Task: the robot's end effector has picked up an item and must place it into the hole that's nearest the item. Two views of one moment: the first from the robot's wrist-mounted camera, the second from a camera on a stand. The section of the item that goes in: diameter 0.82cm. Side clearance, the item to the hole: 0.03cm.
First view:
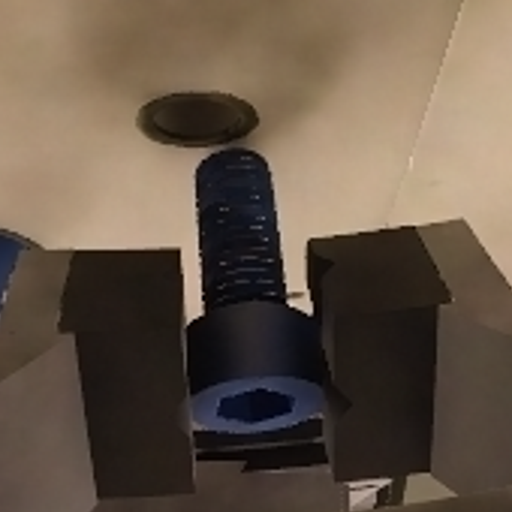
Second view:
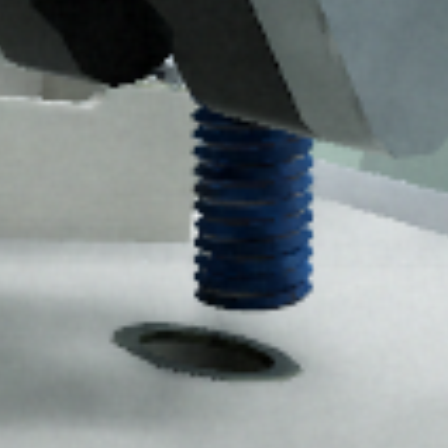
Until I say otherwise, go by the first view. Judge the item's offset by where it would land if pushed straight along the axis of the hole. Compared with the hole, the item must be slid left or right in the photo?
Left

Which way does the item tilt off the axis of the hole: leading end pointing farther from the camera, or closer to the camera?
Farther

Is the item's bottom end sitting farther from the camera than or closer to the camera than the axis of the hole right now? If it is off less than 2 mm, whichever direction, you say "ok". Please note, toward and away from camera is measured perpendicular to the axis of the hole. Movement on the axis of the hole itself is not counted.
Farther

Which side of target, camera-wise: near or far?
Far.
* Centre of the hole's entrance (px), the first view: [196, 121]
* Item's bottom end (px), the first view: [232, 172]
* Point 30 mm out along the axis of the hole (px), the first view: [211, 405]
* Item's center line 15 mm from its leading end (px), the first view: [245, 289]
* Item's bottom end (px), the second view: [252, 292]
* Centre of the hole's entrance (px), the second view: [206, 351]
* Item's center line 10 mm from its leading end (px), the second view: [252, 153]
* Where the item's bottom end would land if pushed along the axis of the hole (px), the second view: [245, 332]
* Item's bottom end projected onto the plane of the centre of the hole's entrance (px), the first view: [231, 148]
